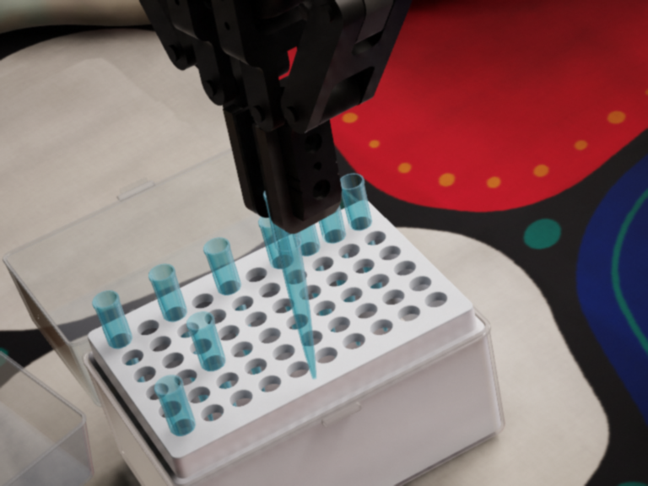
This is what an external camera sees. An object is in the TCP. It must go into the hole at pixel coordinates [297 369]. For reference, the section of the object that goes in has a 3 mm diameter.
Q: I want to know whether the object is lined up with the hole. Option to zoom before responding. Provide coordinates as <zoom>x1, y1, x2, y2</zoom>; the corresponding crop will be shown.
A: <zoom>240, 310, 370, 440</zoom>
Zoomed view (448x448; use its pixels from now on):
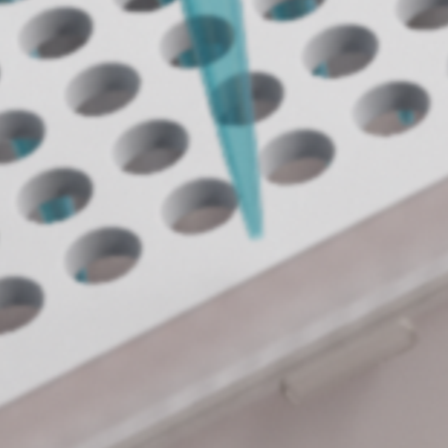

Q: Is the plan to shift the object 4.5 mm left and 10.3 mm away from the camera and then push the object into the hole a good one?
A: No. Tilt the object's tail end 3° left and 5° toward the camera, pivoting on its leading end. Then make that move, and slide it straight in.

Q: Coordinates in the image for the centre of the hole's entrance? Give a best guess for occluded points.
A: [198, 205]

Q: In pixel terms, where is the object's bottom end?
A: [256, 236]

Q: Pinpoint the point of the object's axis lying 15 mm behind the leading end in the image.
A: [231, 107]

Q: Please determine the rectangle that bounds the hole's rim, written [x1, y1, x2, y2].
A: [159, 177, 237, 233]

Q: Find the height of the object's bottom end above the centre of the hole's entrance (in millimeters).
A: 3.5

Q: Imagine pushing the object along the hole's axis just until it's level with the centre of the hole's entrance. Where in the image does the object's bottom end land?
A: [263, 262]

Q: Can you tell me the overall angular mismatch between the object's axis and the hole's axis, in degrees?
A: 6
